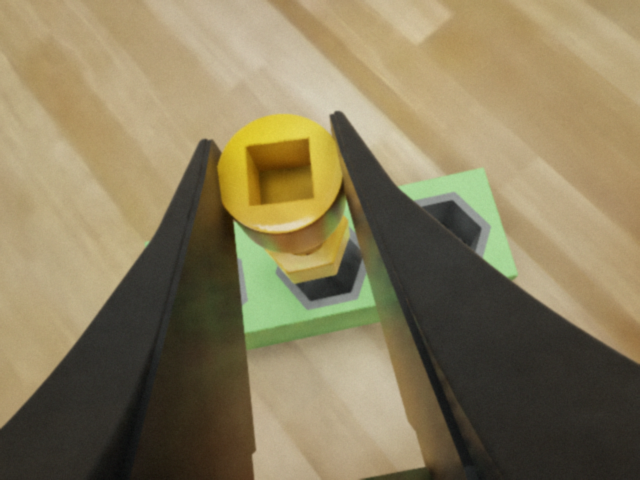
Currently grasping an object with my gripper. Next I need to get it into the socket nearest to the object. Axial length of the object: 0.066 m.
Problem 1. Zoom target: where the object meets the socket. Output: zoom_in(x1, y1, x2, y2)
zoom_in(170, 70, 450, 350)
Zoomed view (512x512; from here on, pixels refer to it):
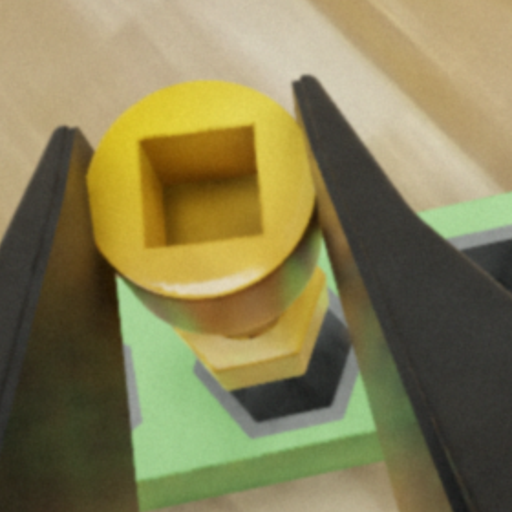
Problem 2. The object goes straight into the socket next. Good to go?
No. Swing the object's tail end 2 degrees away from the camera, pivoting on its leading end. Shift the object 3.0 mm right and 1.8 mm toward the camera. Then push it straight in.
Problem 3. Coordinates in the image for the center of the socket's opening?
(281, 351)
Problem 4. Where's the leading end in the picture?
(253, 318)
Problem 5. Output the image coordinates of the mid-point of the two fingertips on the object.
(179, 118)
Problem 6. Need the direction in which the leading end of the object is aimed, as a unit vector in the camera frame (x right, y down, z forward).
[0.08, 0.25, 0.96]
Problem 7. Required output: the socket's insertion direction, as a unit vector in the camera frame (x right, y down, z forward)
[0.09, 0.29, 0.95]
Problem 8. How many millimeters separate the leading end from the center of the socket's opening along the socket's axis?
22.4 mm
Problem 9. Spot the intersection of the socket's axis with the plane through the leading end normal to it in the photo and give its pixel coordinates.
(271, 321)
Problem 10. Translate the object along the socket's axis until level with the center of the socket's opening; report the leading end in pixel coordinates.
(265, 349)
